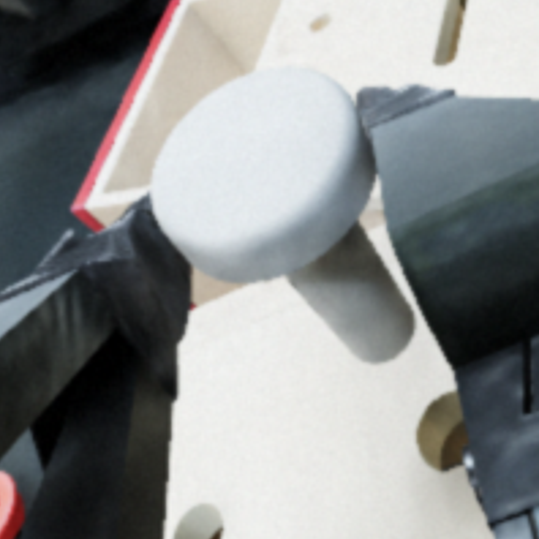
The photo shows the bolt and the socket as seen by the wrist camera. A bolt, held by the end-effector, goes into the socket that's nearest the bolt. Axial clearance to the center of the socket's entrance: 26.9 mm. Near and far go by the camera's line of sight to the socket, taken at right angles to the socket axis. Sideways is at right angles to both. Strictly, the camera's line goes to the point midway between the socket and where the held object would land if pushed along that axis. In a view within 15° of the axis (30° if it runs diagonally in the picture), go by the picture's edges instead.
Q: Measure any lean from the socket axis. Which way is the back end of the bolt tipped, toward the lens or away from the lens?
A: Toward the lens

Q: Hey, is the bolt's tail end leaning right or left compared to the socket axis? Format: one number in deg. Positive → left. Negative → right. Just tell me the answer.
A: -3

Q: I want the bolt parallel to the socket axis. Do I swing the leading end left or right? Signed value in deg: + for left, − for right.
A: -3

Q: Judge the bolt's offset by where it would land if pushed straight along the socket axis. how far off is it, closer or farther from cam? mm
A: farther, 8 mm

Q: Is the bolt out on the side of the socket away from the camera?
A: Yes
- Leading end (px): (381, 329)
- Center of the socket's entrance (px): (455, 430)
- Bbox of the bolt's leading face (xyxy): [346, 296, 416, 365]
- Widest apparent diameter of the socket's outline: 86 px
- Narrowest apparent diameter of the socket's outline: 74 px
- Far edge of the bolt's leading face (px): (360, 307)
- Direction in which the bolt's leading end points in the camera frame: [0.37, 0.67, 0.65]
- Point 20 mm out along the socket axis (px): (412, 384)
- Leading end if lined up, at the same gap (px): (395, 366)
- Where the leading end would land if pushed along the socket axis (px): (439, 394)
